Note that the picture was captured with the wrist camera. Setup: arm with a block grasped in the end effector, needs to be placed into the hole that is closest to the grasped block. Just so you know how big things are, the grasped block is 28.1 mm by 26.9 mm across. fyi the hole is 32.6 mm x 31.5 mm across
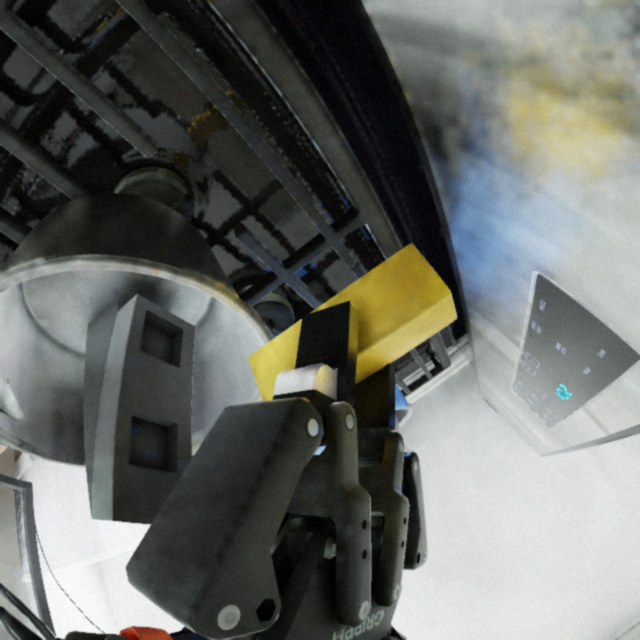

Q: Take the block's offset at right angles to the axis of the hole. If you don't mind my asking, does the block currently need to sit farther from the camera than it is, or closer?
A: closer

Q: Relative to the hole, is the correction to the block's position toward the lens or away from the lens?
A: Toward the lens

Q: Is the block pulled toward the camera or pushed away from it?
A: pushed

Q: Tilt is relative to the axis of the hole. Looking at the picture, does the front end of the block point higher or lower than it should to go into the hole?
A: lower

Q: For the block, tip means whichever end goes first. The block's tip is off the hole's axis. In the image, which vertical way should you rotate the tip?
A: Up

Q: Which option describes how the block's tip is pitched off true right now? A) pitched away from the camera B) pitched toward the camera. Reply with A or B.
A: B

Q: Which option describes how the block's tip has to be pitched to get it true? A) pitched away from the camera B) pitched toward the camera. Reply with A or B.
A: A

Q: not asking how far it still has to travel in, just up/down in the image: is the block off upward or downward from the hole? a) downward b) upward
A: b

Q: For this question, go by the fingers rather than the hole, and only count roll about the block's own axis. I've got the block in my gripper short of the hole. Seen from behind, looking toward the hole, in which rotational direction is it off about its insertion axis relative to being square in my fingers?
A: Counter-clockwise

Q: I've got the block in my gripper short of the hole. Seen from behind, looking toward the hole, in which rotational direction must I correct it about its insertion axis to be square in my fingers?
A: Clockwise

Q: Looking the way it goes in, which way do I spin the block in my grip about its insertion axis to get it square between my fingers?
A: Clockwise

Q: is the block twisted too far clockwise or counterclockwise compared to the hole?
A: counterclockwise

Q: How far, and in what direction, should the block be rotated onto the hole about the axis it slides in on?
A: 8 degrees clockwise

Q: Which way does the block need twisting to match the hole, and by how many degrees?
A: Clockwise, 8°
